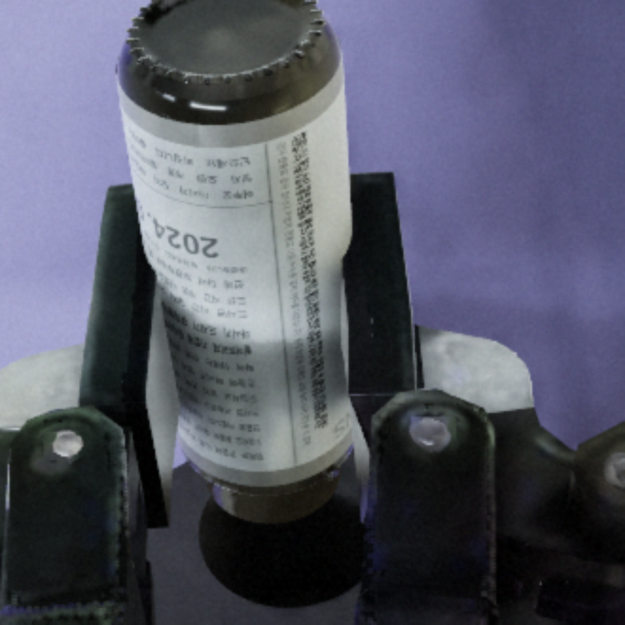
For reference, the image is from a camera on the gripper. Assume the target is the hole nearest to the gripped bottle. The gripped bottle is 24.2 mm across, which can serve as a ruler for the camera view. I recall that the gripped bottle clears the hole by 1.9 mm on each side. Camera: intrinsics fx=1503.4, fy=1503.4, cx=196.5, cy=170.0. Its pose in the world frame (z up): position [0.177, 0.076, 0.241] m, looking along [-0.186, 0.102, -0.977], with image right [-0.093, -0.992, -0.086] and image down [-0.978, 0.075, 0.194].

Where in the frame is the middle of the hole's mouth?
(291, 527)

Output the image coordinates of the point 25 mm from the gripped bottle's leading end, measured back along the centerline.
(258, 334)

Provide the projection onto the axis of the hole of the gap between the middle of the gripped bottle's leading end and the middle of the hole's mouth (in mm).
24.9

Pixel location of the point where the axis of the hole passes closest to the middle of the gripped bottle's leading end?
(276, 414)

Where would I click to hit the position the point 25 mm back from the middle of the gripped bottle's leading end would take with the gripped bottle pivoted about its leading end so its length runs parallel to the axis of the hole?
(254, 336)

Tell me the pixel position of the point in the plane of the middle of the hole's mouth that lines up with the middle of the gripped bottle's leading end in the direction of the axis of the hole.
(288, 581)

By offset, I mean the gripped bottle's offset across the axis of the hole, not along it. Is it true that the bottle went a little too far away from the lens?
No

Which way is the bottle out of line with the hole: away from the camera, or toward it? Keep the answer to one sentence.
It is out of line toward the camera.

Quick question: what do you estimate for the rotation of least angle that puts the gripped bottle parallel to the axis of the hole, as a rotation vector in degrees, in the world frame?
[-1, -1, 1]

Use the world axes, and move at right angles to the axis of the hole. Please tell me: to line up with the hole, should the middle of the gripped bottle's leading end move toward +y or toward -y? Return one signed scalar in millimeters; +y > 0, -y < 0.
-0.6

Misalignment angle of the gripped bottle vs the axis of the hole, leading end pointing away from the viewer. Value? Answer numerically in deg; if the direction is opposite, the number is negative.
-1

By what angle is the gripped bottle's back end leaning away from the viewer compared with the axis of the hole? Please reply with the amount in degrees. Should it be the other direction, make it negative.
1

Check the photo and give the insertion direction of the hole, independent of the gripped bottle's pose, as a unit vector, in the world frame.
[-0.88, 0.00, -0.47]

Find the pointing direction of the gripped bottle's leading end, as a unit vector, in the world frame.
[-0.89, 0.02, -0.46]

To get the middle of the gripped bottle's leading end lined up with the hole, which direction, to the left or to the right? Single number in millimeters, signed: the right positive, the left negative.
1.5

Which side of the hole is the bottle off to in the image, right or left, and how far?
Left, 1.5 mm

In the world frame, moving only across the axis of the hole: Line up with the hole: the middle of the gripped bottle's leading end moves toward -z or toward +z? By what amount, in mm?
8.4 mm -z

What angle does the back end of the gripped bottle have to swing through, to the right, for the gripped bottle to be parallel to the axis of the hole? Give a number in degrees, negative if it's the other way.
-1
